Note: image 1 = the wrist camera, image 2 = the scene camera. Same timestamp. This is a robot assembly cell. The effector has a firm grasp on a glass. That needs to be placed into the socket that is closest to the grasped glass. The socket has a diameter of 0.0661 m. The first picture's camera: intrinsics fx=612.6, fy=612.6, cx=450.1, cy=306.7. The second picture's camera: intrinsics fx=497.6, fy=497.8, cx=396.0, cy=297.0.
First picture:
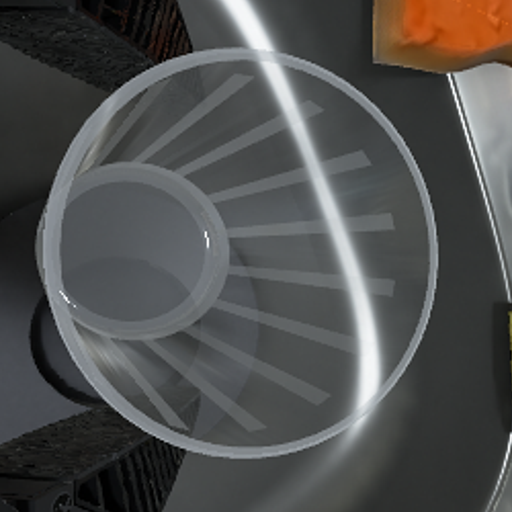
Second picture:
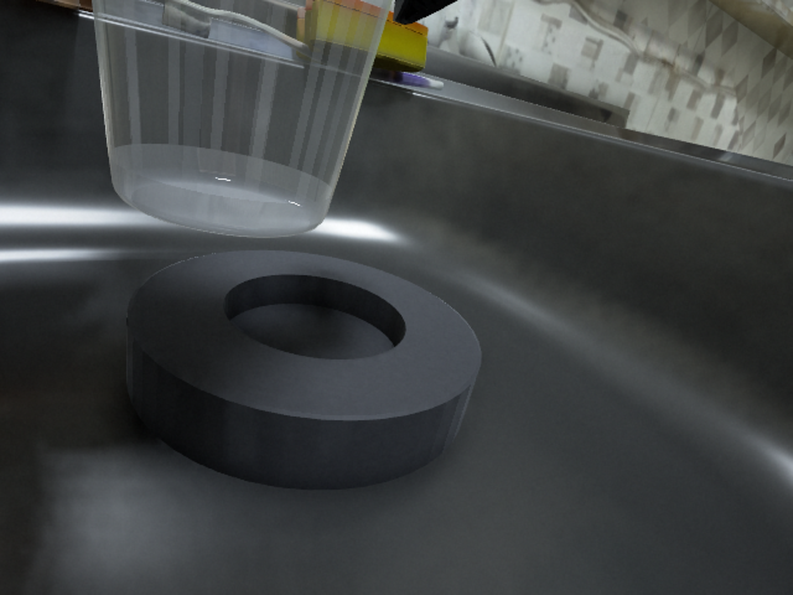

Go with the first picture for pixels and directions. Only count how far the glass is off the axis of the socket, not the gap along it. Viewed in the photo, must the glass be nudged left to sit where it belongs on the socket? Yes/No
No
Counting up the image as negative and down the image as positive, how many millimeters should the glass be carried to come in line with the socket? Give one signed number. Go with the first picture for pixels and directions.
+34.9 mm
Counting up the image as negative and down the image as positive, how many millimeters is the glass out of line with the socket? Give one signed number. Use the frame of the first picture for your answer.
-34.9 mm
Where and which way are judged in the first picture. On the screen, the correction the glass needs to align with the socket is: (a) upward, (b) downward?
(b) downward
